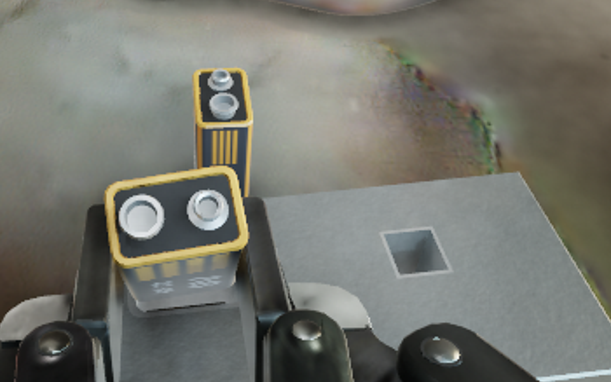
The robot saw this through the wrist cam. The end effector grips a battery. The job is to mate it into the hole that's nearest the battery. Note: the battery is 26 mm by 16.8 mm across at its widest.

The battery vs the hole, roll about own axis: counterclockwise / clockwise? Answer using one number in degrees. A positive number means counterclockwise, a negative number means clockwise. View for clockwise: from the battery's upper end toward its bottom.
2
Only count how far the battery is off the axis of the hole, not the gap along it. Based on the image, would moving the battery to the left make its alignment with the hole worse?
Yes
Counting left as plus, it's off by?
1.8 mm
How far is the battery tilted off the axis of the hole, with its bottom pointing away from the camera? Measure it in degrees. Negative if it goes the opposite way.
23
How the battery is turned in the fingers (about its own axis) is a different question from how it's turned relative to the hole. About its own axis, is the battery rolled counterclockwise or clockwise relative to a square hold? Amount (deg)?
7° counterclockwise
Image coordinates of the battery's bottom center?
[179, 261]
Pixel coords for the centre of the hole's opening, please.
[187, 276]
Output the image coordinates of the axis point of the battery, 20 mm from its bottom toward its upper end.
[177, 243]
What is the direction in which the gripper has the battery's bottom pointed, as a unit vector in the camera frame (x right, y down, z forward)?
[0.04, 0.40, 0.92]
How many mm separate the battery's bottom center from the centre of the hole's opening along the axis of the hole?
7.0 mm
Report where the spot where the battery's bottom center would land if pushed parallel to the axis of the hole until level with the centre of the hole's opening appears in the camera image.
[180, 277]
